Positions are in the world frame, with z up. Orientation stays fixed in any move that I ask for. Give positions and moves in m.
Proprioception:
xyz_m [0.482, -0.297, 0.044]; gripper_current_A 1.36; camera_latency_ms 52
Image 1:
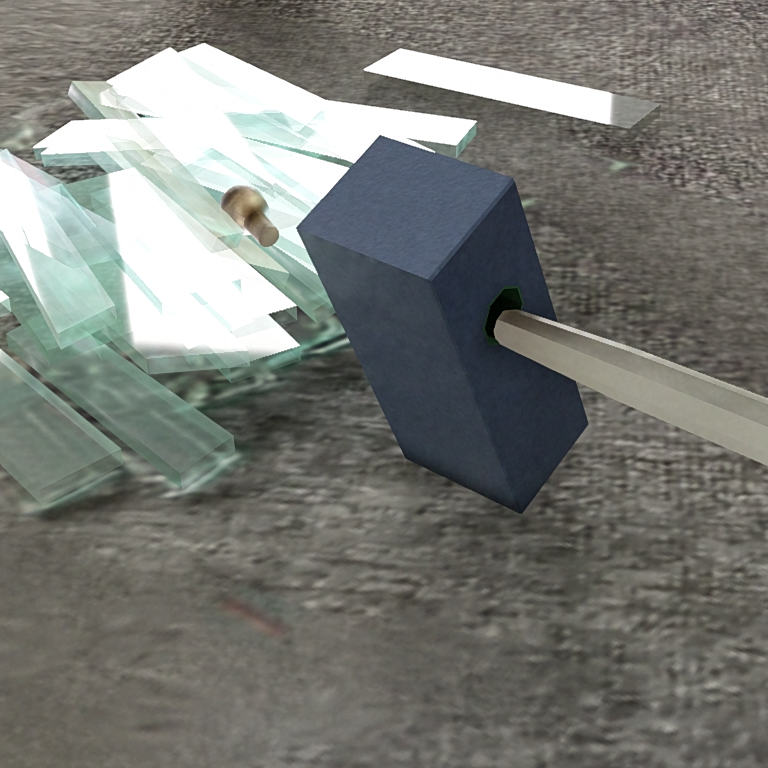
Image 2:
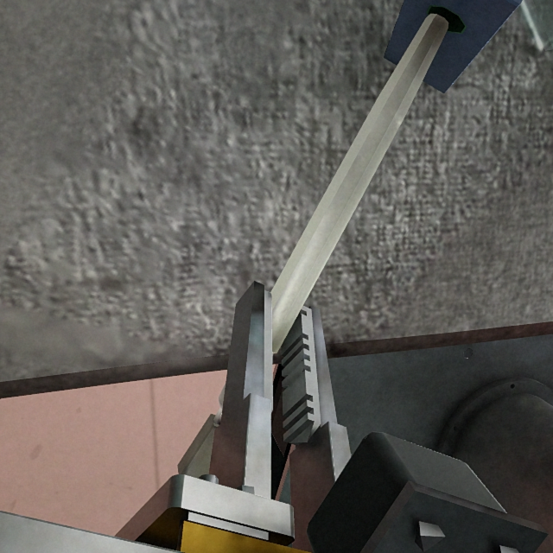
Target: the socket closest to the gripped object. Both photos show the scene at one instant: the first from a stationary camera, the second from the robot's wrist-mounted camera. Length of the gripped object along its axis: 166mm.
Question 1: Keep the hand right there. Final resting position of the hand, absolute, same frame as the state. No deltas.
[0.482, -0.297, 0.044]
